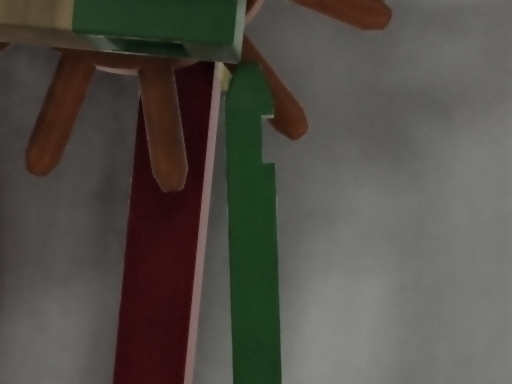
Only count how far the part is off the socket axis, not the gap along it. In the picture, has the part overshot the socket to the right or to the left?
It has overshot to the right.
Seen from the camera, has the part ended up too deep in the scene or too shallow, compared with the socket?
Too deep
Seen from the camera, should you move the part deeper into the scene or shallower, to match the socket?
Shallower
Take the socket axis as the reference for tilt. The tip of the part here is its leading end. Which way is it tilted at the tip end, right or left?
left
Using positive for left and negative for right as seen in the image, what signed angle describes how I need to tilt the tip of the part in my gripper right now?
-7°
